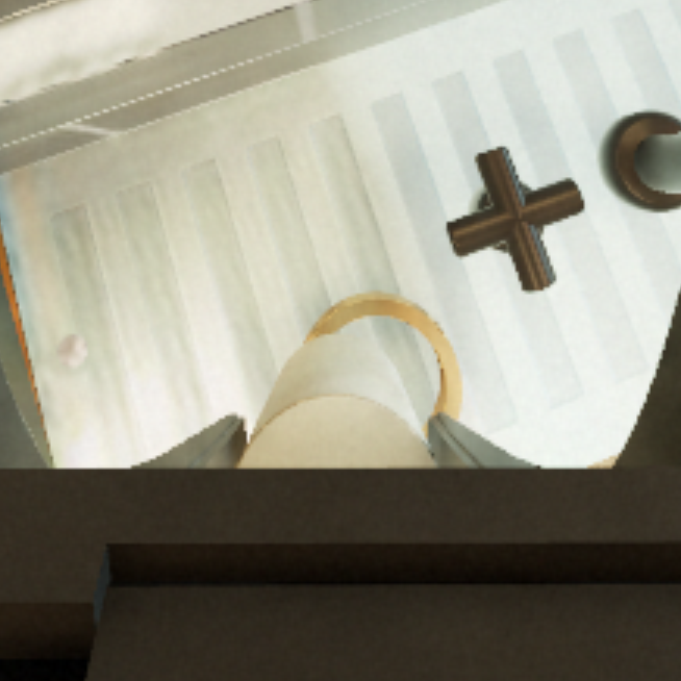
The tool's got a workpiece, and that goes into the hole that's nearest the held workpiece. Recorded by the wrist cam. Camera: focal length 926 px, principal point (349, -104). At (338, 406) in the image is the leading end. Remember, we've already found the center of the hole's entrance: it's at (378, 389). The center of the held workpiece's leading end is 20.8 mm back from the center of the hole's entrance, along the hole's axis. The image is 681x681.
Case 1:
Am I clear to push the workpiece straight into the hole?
Not yet. Swing the workpiece's back end 3.4° toward the bottom of the picture, pivoting on its leading end. Shift the workpiece 9.6 mm right. Then slide it straight in.
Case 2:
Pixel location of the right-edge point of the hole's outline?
(446, 389)
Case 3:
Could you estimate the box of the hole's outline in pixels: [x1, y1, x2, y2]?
[311, 316, 446, 465]
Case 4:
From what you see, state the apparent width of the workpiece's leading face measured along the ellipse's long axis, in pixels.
151
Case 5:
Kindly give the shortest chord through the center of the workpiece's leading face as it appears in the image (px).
133
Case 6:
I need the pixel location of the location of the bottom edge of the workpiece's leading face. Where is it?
(338, 484)
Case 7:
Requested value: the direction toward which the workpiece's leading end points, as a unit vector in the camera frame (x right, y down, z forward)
[-0.01, 0.35, 0.94]
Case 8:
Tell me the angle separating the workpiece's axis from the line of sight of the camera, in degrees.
8.4
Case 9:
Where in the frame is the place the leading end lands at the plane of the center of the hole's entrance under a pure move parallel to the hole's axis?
(338, 386)
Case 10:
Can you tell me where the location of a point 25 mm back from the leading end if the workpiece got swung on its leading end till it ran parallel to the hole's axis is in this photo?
(338, 437)
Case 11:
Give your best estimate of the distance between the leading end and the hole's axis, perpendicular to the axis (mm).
9.7
